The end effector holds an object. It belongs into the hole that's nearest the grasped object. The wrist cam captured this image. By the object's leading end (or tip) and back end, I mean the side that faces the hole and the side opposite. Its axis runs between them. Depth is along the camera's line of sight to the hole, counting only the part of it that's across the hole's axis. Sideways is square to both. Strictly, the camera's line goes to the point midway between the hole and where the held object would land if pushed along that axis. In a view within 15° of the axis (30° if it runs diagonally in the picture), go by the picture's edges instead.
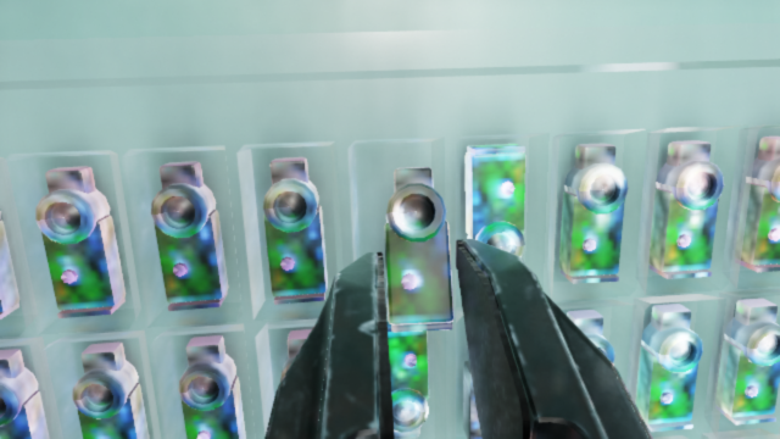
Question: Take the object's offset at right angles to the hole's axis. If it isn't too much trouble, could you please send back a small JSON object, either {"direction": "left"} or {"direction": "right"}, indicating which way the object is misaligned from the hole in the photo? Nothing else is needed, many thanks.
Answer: {"direction": "right"}

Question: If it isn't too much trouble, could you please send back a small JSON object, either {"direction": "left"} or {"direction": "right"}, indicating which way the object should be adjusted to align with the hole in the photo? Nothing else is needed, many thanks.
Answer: {"direction": "left"}

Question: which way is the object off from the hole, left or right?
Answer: right

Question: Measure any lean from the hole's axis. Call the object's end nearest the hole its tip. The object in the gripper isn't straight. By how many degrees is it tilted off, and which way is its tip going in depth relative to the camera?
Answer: 22°, tip away from the camera

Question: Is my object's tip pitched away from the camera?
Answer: Yes.

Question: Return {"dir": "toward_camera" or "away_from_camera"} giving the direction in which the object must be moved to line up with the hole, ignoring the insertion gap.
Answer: {"dir": "toward_camera"}

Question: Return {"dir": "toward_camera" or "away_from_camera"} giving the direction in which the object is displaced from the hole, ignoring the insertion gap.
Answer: {"dir": "away_from_camera"}

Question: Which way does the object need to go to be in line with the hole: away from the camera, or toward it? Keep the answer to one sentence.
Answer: It needs to go toward the camera.
